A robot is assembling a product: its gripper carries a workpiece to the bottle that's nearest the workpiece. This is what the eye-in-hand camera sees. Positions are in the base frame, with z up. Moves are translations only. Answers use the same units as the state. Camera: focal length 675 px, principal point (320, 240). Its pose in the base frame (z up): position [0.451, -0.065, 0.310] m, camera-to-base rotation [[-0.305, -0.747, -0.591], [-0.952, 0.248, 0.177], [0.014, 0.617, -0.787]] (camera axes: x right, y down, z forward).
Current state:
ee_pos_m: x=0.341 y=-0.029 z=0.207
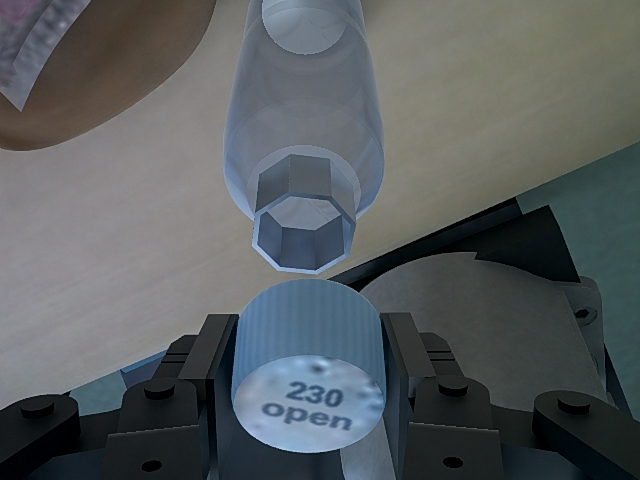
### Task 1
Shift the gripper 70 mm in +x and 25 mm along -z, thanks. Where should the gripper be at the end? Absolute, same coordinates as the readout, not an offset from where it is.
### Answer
x=0.411 y=-0.029 z=0.182
